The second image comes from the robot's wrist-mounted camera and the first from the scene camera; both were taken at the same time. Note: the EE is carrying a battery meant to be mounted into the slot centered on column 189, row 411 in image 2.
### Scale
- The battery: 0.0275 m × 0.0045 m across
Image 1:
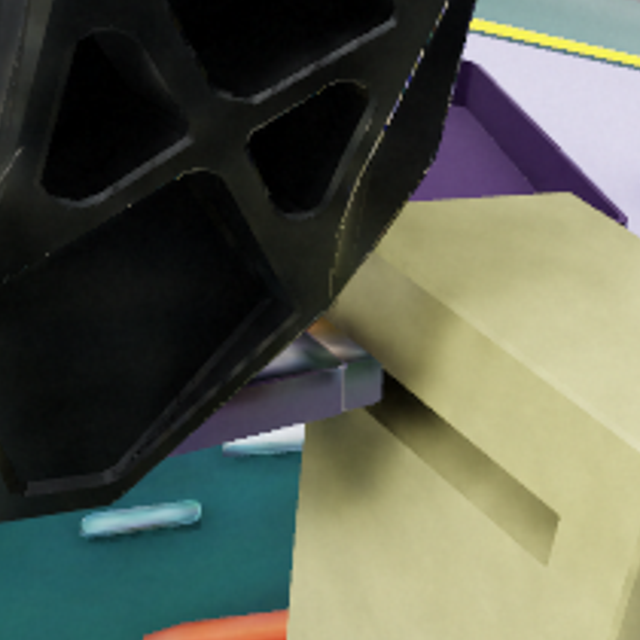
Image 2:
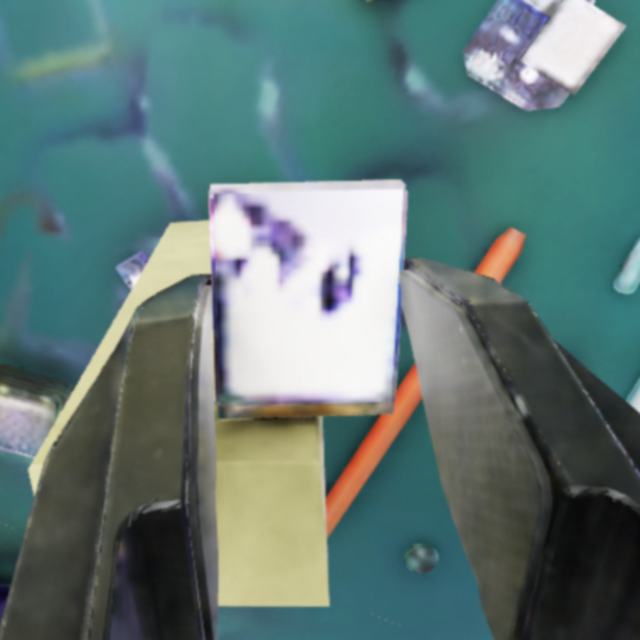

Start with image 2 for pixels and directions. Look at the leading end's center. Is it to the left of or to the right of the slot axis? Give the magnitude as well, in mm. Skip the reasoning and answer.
18.2 mm right
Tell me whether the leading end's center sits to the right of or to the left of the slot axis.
right
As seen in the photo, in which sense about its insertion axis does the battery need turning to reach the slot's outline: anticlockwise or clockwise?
clockwise
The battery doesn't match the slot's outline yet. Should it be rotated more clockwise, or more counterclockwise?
It should be rotated more clockwise.
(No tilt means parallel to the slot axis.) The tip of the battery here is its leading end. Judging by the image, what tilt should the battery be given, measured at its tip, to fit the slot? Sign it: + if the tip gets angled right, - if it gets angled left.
4.3°
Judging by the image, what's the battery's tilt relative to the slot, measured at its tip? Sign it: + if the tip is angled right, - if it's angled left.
-4.3°
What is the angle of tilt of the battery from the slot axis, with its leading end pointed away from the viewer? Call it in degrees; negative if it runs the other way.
-0.8
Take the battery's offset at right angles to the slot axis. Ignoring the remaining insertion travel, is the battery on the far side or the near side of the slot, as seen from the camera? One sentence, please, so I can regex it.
It is on the near side.
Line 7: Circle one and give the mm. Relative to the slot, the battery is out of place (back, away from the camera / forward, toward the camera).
Forward, toward the camera, 5.8 mm
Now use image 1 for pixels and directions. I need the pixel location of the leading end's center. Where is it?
(305, 320)
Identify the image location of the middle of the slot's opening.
(444, 449)
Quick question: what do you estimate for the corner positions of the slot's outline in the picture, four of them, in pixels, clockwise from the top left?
(351, 341), (560, 515), (546, 568), (346, 393)
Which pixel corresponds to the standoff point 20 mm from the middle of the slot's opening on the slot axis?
(142, 557)
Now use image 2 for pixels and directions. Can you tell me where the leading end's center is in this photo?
(304, 410)
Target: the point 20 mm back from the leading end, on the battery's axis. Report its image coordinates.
(305, 291)
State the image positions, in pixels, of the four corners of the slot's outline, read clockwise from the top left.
(109, 404), (278, 399), (277, 419), (99, 424)
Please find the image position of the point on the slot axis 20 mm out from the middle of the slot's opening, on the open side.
(175, 300)
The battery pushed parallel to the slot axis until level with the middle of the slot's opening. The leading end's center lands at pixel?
(304, 419)
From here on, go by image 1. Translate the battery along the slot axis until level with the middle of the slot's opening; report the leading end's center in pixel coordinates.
(325, 316)
